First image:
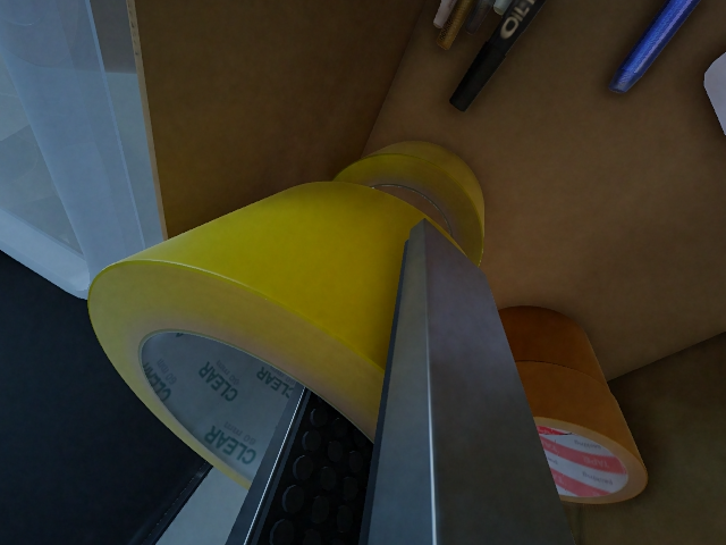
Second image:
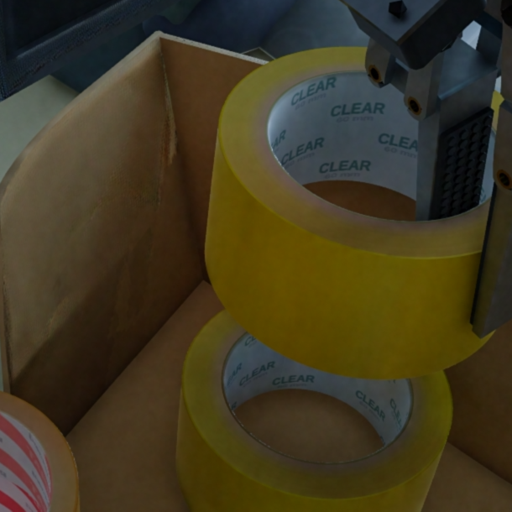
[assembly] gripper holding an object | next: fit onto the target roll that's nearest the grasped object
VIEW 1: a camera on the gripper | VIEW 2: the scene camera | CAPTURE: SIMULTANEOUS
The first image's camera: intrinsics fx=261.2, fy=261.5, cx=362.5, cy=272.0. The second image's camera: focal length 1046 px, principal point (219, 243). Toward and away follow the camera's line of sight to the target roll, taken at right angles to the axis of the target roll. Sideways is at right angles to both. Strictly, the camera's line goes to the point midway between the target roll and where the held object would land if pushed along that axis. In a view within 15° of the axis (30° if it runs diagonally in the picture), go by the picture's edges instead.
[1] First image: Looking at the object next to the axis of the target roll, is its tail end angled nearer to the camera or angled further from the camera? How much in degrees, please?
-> nearer, 1°

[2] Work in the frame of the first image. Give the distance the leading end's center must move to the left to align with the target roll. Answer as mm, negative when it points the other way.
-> 0.8

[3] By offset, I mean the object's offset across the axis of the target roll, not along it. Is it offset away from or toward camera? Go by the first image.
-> Toward

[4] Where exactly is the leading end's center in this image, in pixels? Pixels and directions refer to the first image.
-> (347, 313)

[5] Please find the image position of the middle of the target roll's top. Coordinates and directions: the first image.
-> (390, 245)

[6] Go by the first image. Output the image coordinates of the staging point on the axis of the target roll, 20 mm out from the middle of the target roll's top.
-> (381, 258)

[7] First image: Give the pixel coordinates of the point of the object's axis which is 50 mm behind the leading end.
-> (284, 412)

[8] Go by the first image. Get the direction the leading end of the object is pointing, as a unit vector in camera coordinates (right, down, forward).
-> [0.35, -0.50, 0.79]

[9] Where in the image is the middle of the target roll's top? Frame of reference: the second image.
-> (317, 384)

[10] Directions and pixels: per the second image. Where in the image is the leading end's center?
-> (355, 261)

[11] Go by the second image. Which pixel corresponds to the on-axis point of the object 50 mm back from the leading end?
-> (379, 163)

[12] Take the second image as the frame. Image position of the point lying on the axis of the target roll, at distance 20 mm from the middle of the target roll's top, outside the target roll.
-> (323, 354)

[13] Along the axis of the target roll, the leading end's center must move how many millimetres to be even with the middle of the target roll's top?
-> 80.5 mm

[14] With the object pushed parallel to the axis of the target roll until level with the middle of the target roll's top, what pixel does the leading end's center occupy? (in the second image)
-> (325, 391)

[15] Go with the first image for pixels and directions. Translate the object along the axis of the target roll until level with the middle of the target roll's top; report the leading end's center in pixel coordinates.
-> (394, 240)

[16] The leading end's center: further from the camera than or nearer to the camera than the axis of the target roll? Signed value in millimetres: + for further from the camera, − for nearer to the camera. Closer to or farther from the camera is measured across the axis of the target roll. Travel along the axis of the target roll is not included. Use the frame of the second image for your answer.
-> -3.2

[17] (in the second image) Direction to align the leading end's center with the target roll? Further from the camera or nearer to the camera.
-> further

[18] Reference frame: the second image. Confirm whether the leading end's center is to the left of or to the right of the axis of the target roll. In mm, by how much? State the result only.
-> right, 4.4 mm

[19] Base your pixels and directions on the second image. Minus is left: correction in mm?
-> -4.4 mm
